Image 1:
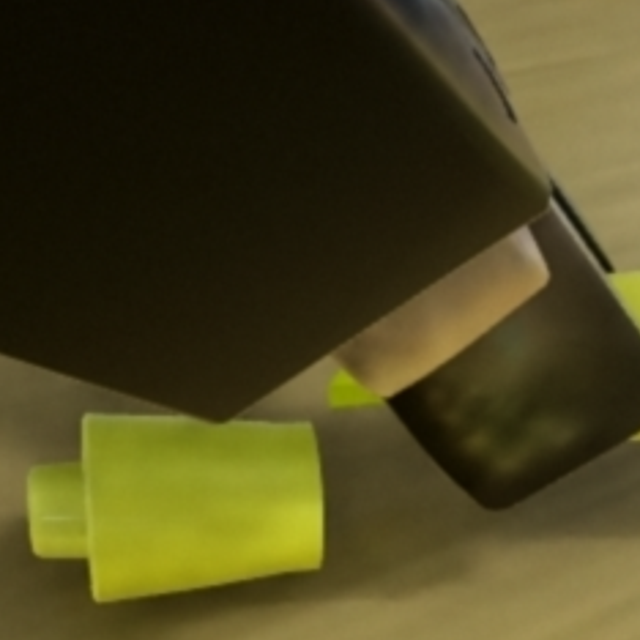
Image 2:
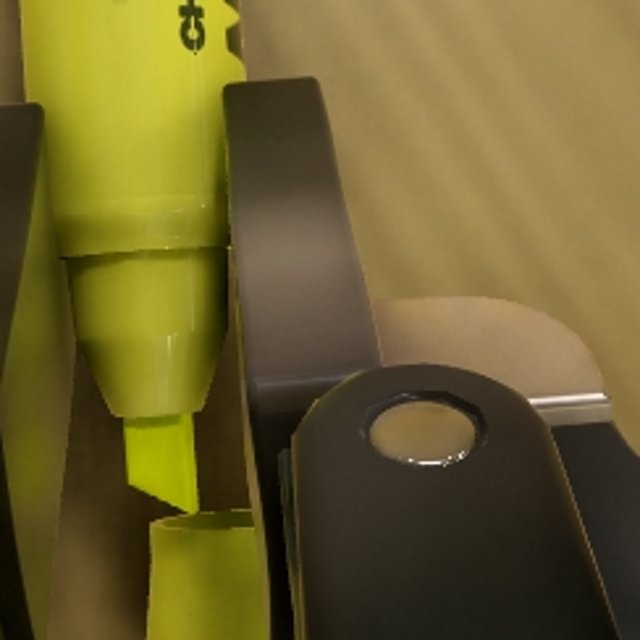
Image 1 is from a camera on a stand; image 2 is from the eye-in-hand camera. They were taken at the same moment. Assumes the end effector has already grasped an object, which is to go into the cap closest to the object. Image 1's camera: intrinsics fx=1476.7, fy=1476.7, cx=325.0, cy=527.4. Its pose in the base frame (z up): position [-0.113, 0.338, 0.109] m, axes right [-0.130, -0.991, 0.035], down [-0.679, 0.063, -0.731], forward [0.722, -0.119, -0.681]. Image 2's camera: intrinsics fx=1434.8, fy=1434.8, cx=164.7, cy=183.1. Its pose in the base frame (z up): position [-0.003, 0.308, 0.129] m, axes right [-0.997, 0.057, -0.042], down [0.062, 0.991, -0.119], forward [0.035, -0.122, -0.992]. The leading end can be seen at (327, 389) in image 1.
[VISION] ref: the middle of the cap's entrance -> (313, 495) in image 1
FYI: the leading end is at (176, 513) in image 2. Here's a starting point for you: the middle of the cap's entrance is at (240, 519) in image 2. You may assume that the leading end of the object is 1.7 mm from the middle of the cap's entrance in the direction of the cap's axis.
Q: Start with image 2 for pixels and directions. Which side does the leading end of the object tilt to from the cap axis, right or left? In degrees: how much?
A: 1° right
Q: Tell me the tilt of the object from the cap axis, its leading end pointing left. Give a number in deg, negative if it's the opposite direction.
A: -1
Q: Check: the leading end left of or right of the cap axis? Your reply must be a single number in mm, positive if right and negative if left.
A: -4.9
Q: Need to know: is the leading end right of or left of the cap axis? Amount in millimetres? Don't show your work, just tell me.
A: 4.9 mm left
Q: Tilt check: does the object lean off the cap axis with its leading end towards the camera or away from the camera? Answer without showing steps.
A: away
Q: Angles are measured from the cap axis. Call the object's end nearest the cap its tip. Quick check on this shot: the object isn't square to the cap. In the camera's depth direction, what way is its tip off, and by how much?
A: Away from the camera, 3°
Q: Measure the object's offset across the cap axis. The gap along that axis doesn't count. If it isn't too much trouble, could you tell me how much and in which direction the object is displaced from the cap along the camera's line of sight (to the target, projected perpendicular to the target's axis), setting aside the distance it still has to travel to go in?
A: 9.6 mm toward the camera
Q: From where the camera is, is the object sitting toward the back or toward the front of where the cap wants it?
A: front
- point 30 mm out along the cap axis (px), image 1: (601, 479)
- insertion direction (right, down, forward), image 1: [-0.99, 0.06, -0.12]
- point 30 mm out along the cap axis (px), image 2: (217, 154)
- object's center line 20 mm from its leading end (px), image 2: (158, 246)
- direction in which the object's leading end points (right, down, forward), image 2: [0.07, 0.99, -0.08]
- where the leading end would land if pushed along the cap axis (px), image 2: (178, 536)
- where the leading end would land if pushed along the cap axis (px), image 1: (310, 390)
